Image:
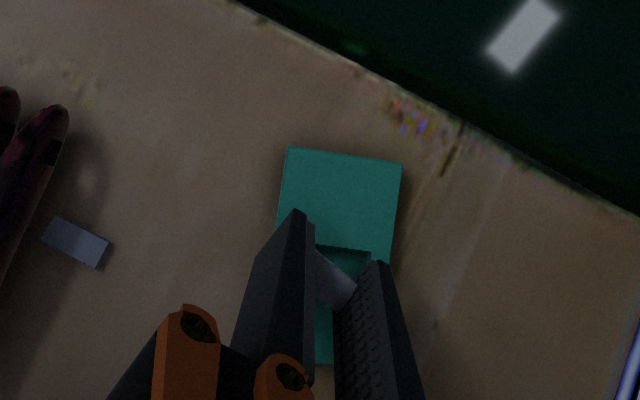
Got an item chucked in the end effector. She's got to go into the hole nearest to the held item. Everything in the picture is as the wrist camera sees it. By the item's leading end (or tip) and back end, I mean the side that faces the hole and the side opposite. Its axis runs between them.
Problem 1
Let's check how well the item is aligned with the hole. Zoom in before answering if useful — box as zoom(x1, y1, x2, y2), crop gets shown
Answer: zoom(190, 170, 400, 380)
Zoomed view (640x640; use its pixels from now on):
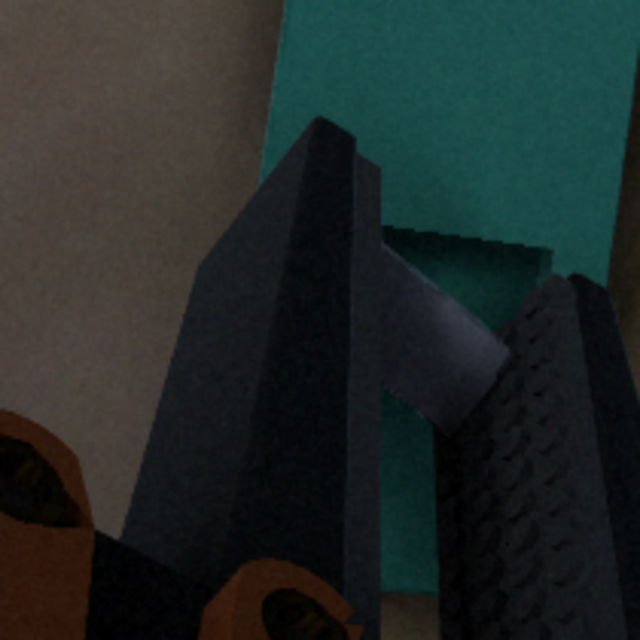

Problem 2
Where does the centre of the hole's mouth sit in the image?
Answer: (453, 285)

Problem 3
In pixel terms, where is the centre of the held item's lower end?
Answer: (376, 302)

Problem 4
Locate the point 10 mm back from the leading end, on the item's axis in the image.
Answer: (401, 329)

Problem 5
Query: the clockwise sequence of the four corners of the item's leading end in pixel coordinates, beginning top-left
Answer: (332, 201), (483, 322), (419, 400), (267, 282)

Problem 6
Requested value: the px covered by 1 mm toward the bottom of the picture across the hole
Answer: 9.2

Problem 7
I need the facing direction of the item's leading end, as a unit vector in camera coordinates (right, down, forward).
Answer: [-0.24, -0.15, 0.96]

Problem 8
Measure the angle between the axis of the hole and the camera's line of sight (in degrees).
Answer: 9 degrees

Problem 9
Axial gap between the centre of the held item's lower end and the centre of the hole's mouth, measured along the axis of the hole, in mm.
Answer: Can't tell exactly from nearly end-on: probably 4 to 26 mm. A side view would help.

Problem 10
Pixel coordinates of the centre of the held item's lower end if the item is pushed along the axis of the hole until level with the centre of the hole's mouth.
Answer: (359, 286)

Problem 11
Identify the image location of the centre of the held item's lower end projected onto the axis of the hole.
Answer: (480, 301)

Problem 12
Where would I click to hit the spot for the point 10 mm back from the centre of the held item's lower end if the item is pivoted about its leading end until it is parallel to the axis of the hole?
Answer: (387, 312)

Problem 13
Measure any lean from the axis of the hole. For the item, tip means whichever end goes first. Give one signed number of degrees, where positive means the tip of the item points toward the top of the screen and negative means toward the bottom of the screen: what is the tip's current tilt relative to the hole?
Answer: 10

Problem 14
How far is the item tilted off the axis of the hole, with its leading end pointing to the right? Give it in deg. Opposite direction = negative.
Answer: -8

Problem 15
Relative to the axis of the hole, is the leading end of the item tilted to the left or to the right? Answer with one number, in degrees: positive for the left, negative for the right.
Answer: 8

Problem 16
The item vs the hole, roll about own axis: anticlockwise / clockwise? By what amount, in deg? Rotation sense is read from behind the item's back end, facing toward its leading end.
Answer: clockwise, 31 degrees

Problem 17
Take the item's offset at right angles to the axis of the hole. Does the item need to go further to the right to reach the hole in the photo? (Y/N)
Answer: Y

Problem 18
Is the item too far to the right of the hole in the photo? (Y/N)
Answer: N

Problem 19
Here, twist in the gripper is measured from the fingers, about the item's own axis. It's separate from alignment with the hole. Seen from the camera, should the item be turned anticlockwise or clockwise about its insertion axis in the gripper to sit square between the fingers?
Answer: Anticlockwise

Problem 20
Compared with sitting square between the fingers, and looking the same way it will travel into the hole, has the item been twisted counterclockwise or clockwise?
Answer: clockwise
